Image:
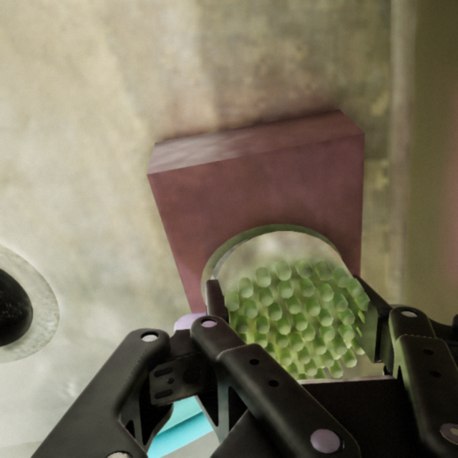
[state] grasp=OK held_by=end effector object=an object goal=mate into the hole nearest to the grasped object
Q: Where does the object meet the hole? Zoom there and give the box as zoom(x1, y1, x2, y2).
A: zoom(130, 130, 410, 410)
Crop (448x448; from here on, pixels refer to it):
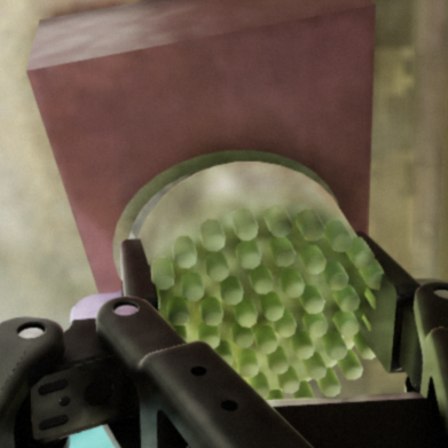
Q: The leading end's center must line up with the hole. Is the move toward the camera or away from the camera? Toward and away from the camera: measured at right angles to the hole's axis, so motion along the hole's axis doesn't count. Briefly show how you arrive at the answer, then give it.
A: Leading end at (237, 248), hole at (228, 246)
Gap along the axis ≈ 10.2 mm
Pushed straight in, it lands at (231, 225)
Its miss has a component of 19.6 px toward the camera
Scale that way ≈ 2.41 px/mm
Offset = 19.6 / 2.41 = 8.1 mm
Answer: away
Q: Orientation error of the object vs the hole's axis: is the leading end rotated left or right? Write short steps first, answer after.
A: Leading end at (237, 248)
30 mm back along its center line: (260, 318)
If it were straight, that would be at (258, 329)
The difference has a component of 3.9 px right
At about 4.03 px/mm, that's 3.9 / 4.03 = 1.0 mm
Its back end leans asin(1.0 / 30) = 2° that way, so its leading end points left
Answer: left
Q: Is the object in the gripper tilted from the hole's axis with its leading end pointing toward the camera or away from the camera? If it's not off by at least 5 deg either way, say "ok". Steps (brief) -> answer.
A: If it were straight, the object would be seen about 44° from end-on
It's seen about 37° from end-on
Its back end leans 44 - 37 = 7° toward the camera, so its leading end points away from the camera
Answer: away
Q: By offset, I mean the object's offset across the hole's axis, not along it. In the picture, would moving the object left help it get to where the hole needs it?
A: Yes
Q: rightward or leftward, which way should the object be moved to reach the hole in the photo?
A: leftward
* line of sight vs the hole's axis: 43 deg
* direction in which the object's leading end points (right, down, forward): [-0.07, -0.45, 0.89]
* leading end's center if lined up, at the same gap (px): (233, 269)
